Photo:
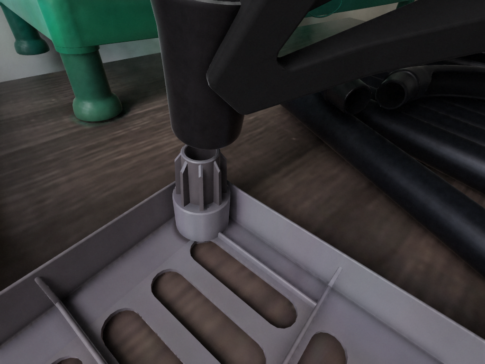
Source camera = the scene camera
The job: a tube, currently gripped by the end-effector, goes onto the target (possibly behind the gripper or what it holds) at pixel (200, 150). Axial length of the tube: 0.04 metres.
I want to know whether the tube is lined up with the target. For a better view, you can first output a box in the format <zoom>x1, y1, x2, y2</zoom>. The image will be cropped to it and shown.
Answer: <zoom>70, 0, 320, 250</zoom>
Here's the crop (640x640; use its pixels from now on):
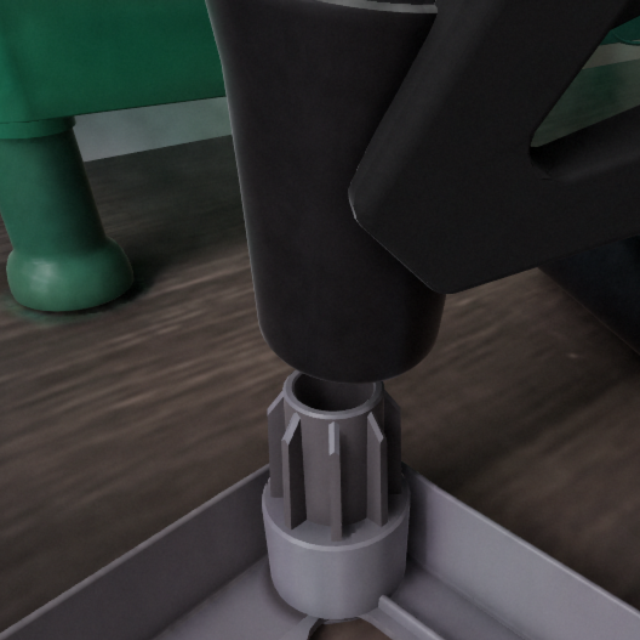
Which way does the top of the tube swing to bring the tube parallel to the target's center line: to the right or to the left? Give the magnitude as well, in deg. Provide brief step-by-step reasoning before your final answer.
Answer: Lower end at [349, 328]
30 mm back along its center line: [359, 78]
If it were straight, that would be at [343, 64]
The difference has a component of 14.8 px to the right
At about 10.38 px/mm, that's 14.8 / 10.38 = 1.4 mm
Its top leans asin(1.4 / 30) = 3° that way, so its lower end points to the left
Answer: left, 3°
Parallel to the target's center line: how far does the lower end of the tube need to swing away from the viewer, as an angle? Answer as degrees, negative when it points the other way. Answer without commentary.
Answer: -7
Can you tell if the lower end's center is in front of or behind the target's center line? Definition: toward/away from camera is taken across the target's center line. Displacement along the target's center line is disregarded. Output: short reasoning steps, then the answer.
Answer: Lower end at [349, 328], target at [333, 385]
Gap along the axis ≈ 10.9 mm
Pushed straight on, it lands at [351, 396]
Its miss has a component of 11.5 px toward the viewer
Scale that way ≈ 4.25 px/mm
Offset = 11.5 / 4.25 = 2.7 mm
Answer: in front
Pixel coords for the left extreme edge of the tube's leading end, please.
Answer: [259, 325]
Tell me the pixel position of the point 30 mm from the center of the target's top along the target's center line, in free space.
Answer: [323, 167]
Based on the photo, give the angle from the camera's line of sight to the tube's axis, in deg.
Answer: 51°
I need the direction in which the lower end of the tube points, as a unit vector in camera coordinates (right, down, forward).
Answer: [-0.13, 0.64, 0.76]
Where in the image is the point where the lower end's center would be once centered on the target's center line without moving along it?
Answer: [330, 317]
